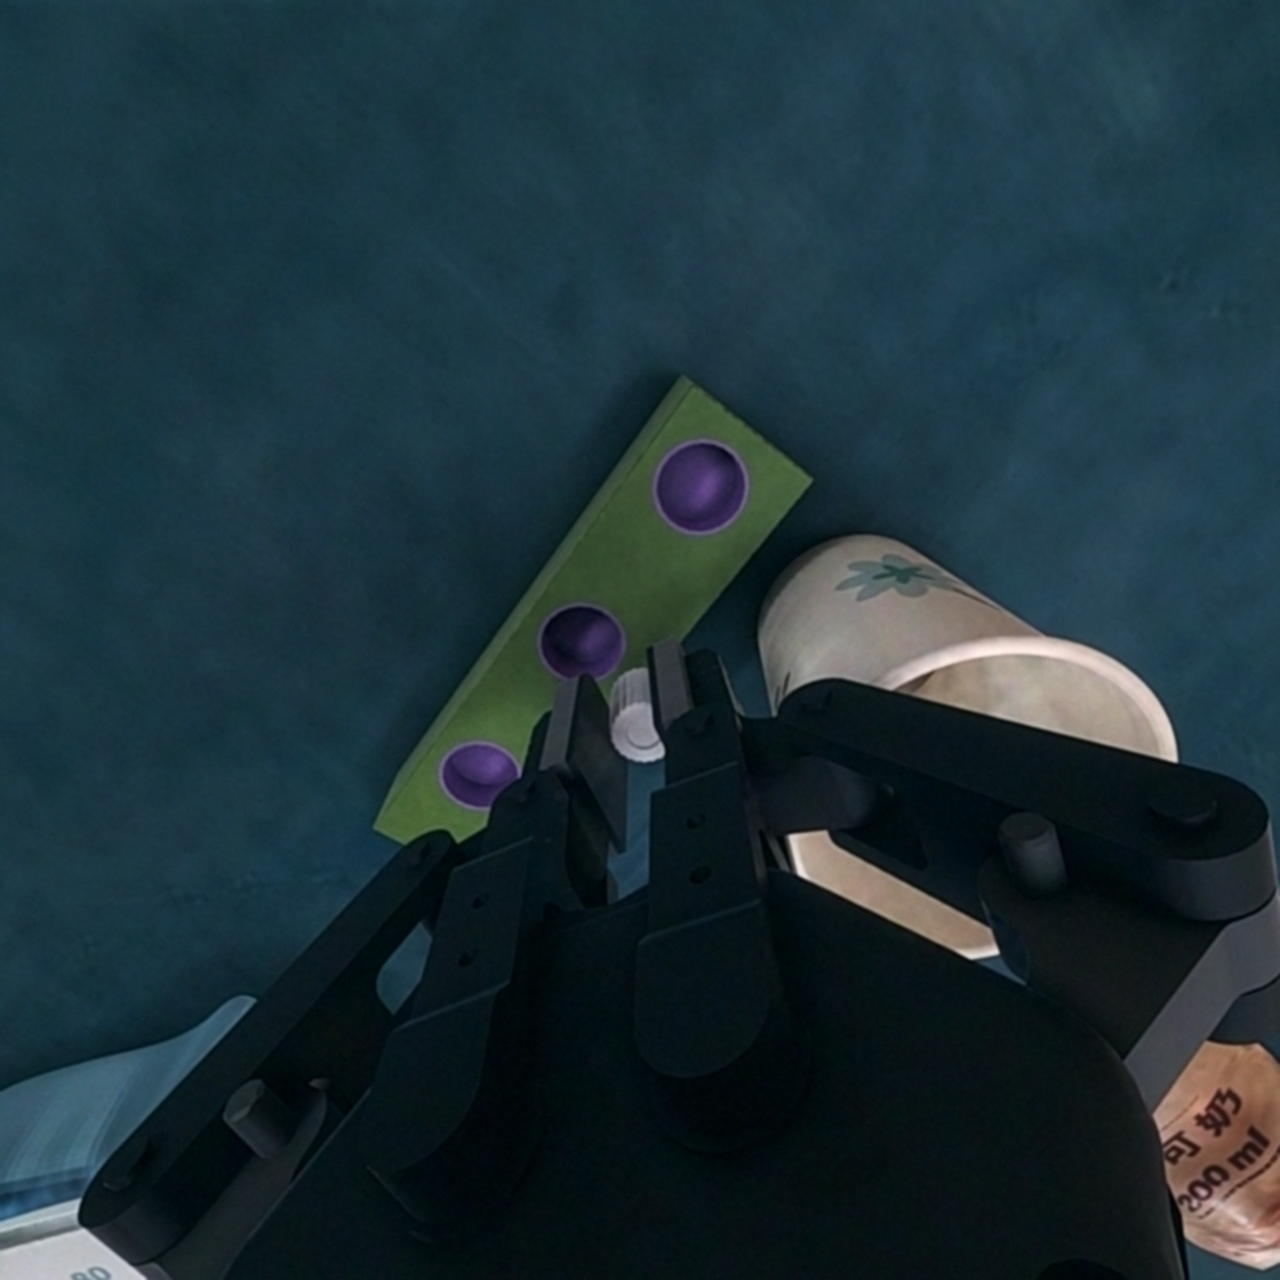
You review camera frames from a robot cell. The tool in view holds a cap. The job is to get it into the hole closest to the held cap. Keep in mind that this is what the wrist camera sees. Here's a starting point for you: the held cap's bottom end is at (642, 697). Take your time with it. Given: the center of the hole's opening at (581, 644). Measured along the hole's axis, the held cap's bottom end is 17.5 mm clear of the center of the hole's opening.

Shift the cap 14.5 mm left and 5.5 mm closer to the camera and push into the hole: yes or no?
No. Tilt the cap's rear end 4° farther from the camera, pivoting on its leading end. Then make that move, and push it straight in.
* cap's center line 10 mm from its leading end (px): (643, 716)
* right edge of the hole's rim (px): (622, 644)
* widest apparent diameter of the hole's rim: 82 px
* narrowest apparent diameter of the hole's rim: 74 px
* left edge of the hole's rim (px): (540, 644)
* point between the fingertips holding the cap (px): (637, 710)
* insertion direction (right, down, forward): [-0.04, -0.41, 0.91]
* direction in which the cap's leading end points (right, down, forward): [-0.01, -0.35, 0.94]
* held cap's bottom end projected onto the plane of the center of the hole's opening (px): (640, 663)
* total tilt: 4°
